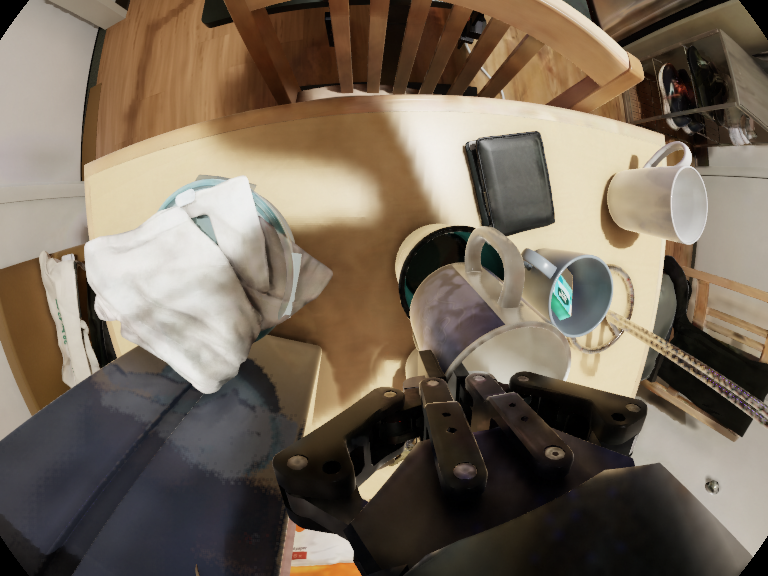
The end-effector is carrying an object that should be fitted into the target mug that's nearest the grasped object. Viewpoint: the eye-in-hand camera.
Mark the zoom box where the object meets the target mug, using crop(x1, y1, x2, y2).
crop(310, 130, 560, 380)
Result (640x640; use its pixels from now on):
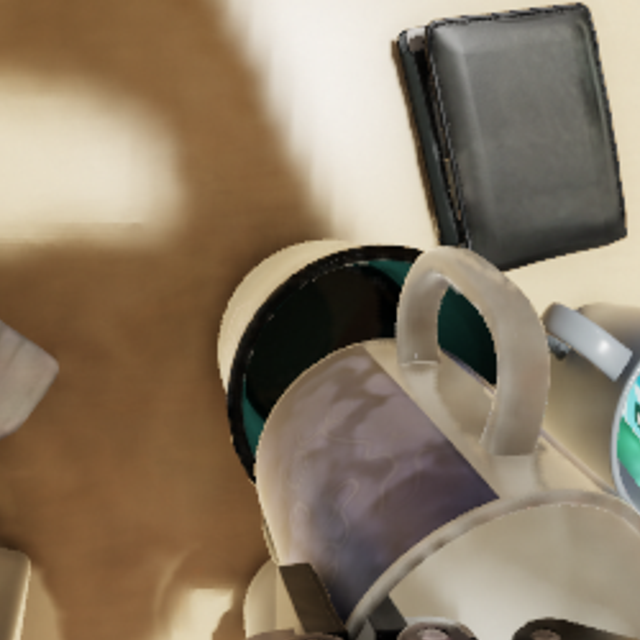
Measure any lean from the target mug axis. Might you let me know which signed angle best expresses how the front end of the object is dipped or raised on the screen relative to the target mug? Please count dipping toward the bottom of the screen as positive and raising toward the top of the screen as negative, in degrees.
-8°
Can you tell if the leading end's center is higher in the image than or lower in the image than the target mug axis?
lower
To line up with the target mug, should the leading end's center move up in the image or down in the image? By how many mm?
up, 9 mm
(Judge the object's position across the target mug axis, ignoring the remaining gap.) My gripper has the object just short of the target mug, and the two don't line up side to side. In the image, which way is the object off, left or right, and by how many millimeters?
Left, 10 mm
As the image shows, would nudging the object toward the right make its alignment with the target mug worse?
No
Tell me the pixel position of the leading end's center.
x=379, y=458
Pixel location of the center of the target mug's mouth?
x=382, y=400
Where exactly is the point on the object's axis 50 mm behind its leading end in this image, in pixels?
x=439, y=548
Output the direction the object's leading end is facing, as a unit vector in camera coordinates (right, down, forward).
[-0.09, -0.38, 0.92]
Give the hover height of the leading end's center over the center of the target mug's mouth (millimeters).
34 mm
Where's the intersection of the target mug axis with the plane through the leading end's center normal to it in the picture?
x=412, y=429
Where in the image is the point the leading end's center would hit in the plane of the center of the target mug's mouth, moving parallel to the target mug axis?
x=352, y=426
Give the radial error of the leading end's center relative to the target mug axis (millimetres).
13 mm
